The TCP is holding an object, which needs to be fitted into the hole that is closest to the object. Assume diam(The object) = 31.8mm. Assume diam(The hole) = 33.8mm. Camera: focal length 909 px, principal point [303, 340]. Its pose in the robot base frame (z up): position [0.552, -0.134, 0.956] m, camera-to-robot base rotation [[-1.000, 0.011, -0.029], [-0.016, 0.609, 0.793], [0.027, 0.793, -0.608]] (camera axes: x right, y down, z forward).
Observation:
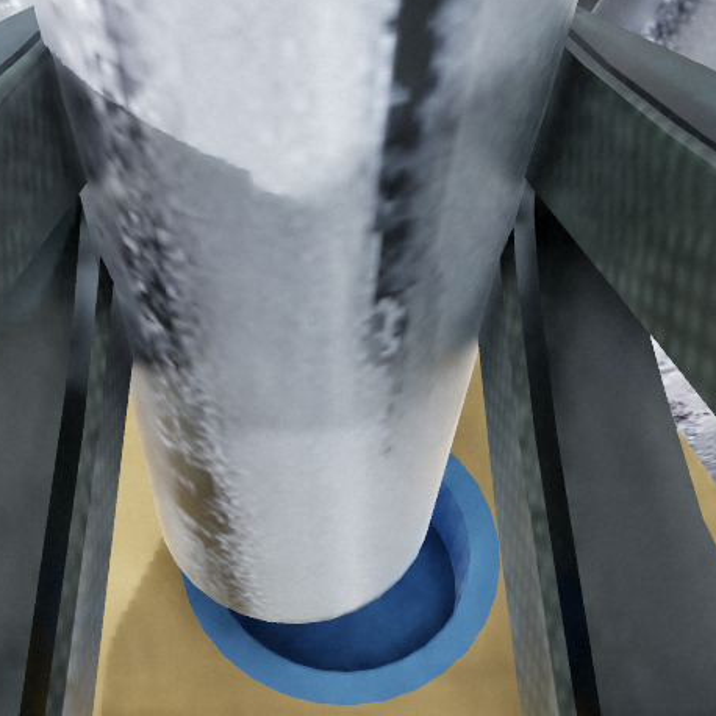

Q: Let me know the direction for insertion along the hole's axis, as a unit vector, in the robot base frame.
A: [0.00, 1.00, 0.00]
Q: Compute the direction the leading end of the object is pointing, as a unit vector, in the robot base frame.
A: [0.00, 1.00, 0.00]
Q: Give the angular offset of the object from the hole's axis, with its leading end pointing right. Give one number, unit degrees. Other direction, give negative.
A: 0
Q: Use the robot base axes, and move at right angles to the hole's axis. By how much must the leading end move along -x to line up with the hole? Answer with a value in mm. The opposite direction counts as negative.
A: +6.1
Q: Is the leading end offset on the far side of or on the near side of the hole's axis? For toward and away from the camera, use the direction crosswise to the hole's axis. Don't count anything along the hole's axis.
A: near side
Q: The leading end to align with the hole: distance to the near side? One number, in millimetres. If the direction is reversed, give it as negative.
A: -1.0
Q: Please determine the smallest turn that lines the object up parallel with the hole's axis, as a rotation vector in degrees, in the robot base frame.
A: [0, 0, 0]
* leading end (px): [294, 491]
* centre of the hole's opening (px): [339, 540]
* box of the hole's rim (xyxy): [210, 430, 469, 671]
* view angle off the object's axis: 28 degrees
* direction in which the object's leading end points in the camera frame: [-0.02, 0.61, 0.79]
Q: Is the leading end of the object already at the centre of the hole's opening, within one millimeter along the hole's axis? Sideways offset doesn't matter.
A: no
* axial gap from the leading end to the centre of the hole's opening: 14.5 mm
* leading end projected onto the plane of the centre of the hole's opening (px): [293, 544]
